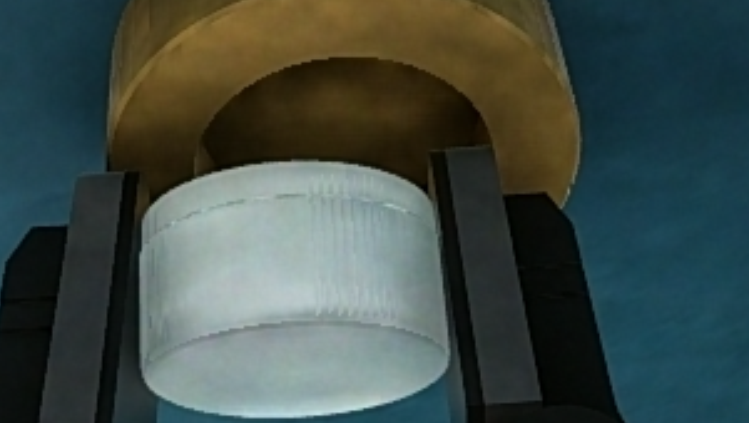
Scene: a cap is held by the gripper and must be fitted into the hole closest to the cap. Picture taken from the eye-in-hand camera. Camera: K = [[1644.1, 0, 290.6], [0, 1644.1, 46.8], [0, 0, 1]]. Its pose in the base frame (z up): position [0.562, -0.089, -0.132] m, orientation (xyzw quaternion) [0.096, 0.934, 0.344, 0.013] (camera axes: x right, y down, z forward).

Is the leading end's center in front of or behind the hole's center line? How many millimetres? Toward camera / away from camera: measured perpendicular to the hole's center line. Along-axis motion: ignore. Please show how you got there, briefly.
Leading end at [288, 221], hole at [344, 170]
Gap along the axis ≈ 7.5 mm
Pushed straight in, it lands at [285, 171]
Its miss has a component of 3.5 px toward the viewer
Scale that way ≈ 6.59 px/mm
Offset = 3.5 / 6.59 = 0.5 mm
Answer: In front, 0.5 mm
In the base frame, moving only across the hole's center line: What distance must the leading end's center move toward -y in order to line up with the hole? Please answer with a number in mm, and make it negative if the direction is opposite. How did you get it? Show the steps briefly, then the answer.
Move to the right ≈ 6.4 mm, along [-0.99, 0.13, 0.00]
Move away from the viewer ≈ 0.5 mm, along [0.13, 0.99, 0.00]
y: 6.4 × 0.13 + 0.5 × 0.99 = 1.3 mm
Answer: -1.3
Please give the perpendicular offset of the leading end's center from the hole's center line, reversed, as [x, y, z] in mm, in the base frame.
[-6.2, 1.3, 0.0]
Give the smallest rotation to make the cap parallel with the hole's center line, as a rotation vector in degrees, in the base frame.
[21, -3, 0]
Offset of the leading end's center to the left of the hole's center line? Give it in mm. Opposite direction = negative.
6.4
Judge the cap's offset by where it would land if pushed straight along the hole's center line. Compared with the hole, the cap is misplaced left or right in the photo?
Left
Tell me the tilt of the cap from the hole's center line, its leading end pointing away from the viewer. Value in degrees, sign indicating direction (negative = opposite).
-21
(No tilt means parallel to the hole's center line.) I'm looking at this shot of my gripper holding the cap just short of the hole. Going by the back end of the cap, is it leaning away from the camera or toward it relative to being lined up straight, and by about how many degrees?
Away from the camera, 21°
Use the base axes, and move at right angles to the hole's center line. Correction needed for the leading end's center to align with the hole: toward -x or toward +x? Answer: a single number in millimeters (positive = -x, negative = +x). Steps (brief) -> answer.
Move to the right ≈ 6.4 mm, along [-0.99, 0.13, 0.00]
Move away from the viewer ≈ 0.5 mm, along [0.13, 0.99, 0.00]
x: 6.4 × -0.99 + 0.5 × 0.13 = -6.3 mm
Answer: 6.3
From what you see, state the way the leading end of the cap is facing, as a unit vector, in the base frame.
[-0.05, -0.35, -0.93]
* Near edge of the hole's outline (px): [337, 57]
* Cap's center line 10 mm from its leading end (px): [293, 312]
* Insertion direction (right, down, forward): [-0.04, -0.64, 0.76]
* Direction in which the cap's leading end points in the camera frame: [-0.05, -0.87, 0.48]
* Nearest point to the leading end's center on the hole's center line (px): [348, 220]
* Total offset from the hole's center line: 6.4 mm
